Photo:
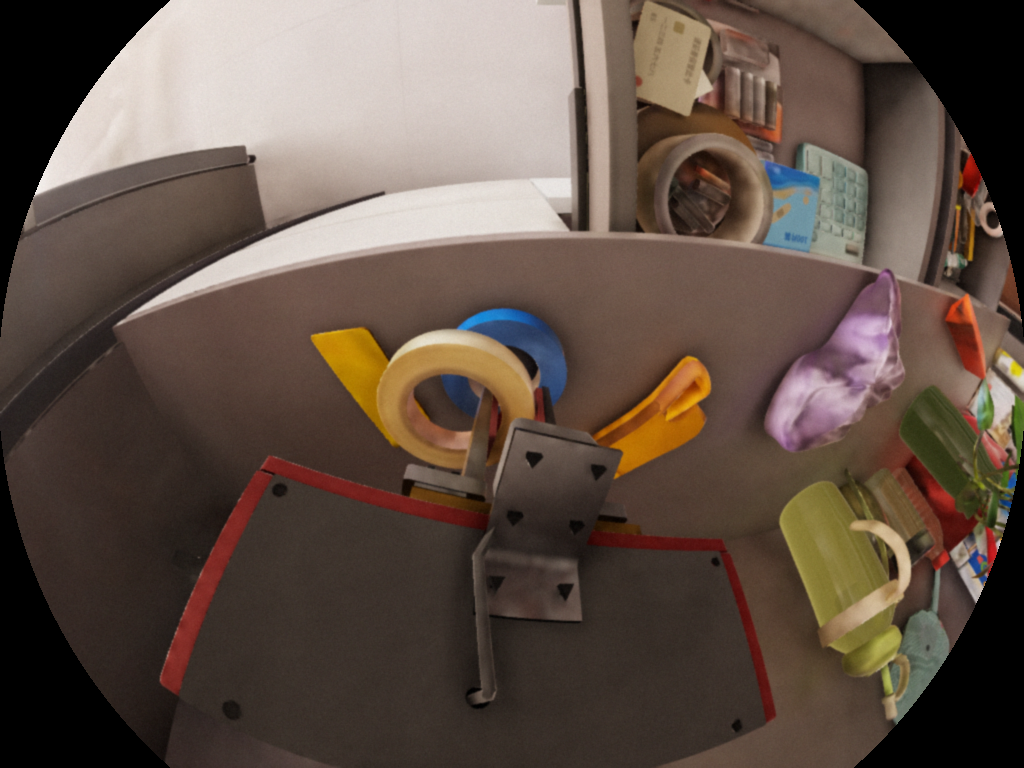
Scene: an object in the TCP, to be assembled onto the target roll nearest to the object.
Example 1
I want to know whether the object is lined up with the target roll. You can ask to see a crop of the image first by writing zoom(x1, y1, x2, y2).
zoom(250, 180, 650, 580)
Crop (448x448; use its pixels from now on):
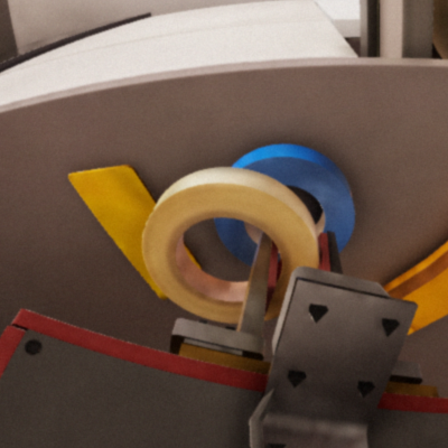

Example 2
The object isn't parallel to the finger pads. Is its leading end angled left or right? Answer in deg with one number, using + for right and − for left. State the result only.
0

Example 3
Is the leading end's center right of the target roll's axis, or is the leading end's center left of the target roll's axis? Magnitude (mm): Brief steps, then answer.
Leading end at (232, 243), target roll at (284, 221)
Gap along the axis ≈ 31.3 mm
Pushed straight on, it lands at (241, 205)
Its miss has a component of 44.7 px left
Scale that way ≈ 2.02 px/mm
Offset = 44.7 / 2.02 = 22.1 mm
=> 22.1 mm left

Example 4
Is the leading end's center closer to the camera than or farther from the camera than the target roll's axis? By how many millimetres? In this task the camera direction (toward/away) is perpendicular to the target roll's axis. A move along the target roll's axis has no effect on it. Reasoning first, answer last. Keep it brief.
Leading end at (232, 243), target roll at (284, 221)
Gap along the axis ≈ 31.3 mm
Pushed straight on, it lands at (241, 205)
Its miss has a component of 9.9 px closer to the camera
Scale that way ≈ 1.69 px/mm
Offset = 9.9 / 1.69 = 5.9 mm
=> 5.9 mm closer

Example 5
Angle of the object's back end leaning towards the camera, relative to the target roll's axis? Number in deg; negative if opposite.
1

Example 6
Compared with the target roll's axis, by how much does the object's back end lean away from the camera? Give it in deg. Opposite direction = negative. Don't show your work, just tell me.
-1

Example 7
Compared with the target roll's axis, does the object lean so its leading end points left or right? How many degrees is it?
0°
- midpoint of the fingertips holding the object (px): (293, 246)
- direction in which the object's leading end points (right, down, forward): [0.02, -0.57, 0.82]
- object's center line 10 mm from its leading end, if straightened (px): (229, 258)
